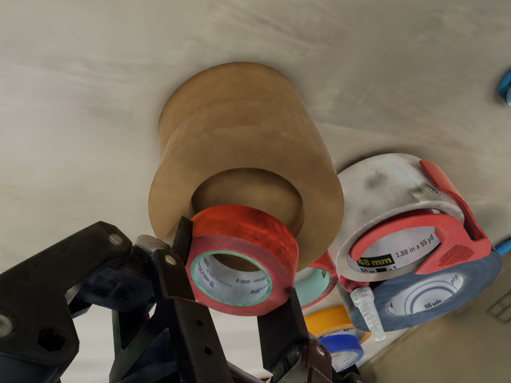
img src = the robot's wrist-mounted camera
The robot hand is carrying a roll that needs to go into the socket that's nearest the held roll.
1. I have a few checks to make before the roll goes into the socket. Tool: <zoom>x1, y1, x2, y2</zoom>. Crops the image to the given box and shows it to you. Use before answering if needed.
<zoom>160, 150, 380, 370</zoom>
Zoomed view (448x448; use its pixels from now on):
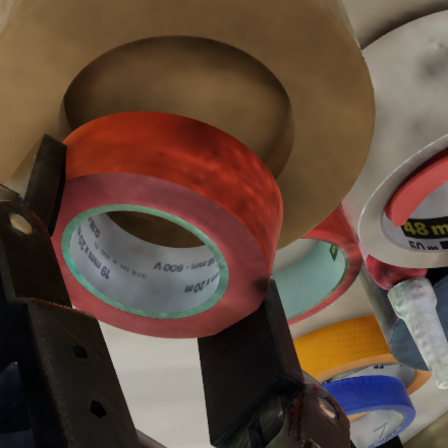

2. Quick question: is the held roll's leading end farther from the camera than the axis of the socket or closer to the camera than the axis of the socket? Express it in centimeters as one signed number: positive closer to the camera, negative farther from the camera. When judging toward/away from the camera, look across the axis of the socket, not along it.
-1.1

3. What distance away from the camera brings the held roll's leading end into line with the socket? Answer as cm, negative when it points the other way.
-1.1

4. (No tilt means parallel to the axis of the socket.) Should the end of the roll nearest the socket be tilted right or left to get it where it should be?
left

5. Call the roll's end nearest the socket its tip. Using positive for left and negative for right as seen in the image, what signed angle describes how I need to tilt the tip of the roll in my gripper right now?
12°

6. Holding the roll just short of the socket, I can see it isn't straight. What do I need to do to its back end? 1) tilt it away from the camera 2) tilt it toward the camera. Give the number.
2
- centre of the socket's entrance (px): (176, 135)
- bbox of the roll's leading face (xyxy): [52, 109, 283, 274]
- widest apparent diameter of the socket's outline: 237 px
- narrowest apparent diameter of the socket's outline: 186 px
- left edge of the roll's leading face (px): (52, 181)
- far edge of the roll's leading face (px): (167, 274)
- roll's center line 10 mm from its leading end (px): (155, 231)
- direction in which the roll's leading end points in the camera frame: [0.18, -0.60, 0.78]
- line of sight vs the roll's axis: 47 degrees
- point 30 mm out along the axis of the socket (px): (176, 227)
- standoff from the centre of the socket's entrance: 0.9 cm
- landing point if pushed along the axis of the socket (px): (165, 174)
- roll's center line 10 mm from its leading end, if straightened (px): (165, 229)
